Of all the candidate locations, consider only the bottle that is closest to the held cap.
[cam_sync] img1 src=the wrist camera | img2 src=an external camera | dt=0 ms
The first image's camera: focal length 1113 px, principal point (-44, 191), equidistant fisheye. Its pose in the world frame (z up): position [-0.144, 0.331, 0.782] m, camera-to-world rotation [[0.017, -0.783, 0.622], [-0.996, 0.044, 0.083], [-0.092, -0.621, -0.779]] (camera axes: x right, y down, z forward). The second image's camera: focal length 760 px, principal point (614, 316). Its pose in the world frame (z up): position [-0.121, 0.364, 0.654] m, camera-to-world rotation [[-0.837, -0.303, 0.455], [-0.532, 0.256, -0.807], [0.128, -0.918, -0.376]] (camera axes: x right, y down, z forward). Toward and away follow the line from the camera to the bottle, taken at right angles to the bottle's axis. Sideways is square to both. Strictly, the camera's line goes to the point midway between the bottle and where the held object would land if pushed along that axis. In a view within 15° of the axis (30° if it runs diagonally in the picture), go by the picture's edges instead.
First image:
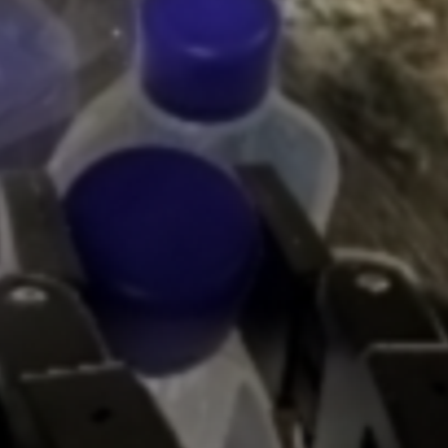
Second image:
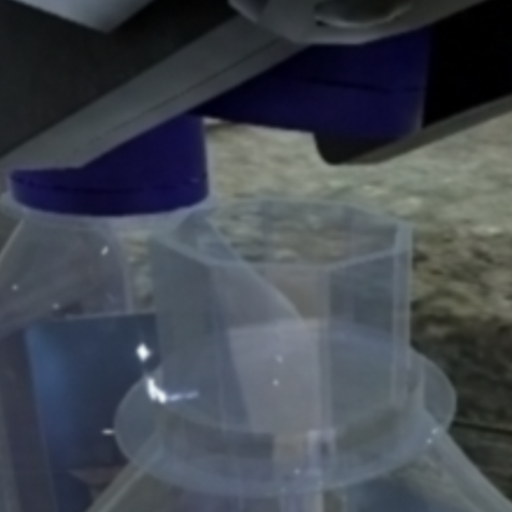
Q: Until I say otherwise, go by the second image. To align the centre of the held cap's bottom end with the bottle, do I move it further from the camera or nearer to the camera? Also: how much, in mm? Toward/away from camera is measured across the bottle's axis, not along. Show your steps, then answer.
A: The second image: lower end at (263, 104), bottle at (292, 228)
The first image: lower end at (142, 294), bottle at (135, 359)
Let g be the gap along the axis, d the offset away from the second image's camera, and s the offset to the right in the second image
s ≈ -2.1 mm
In the second image it looks 11.7 mm out along the axis: 0.96 g + 0.3 d = 11.7
In the first image it looks 10.0 mm out along the axis: 0.5 g + 0.77 d - 0.39 s = 10.0
Solving: g = 10.6 mm, d = 5.0 mm
So: 5.0 mm nearer

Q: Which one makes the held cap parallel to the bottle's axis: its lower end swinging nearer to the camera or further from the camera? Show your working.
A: If it were straight, the held cap would be seen about 81° from end-on
It's seen about 83° from end-on
Its upper end leans 83 - 81 = 2° further from the camera, so its lower end points nearer to the camera
So: Further
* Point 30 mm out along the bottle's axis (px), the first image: (144, 249)
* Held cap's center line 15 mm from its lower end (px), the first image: (158, 238)
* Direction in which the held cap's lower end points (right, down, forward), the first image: [0.00, 0.61, 0.80]
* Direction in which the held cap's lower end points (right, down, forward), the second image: [-0.20, 0.93, 0.30]
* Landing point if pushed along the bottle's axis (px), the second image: (268, 213)
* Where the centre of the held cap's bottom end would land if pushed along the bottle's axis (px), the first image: (139, 330)
